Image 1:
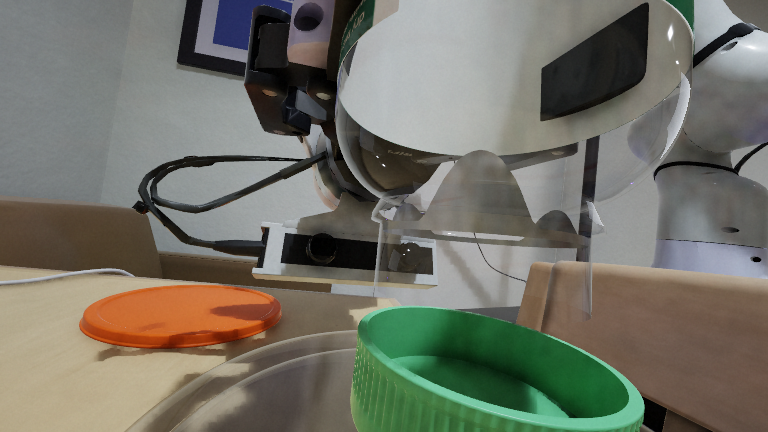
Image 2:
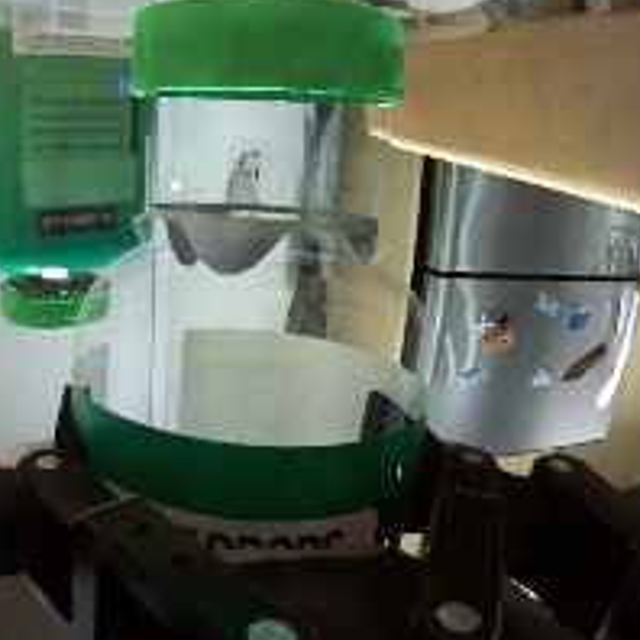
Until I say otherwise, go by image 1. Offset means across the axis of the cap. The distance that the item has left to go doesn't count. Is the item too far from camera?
Yes

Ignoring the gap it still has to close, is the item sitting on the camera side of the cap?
No

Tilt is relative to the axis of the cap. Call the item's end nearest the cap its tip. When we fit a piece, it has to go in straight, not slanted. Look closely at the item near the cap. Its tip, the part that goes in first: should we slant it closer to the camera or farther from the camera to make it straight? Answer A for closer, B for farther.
B

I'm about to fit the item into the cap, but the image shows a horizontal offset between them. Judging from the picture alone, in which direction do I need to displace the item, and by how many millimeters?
Right, 3.4 mm.

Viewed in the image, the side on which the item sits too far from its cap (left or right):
Left

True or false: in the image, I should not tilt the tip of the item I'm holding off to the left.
False

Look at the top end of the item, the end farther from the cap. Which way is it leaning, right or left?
Left

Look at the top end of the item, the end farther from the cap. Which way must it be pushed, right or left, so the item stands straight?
Right
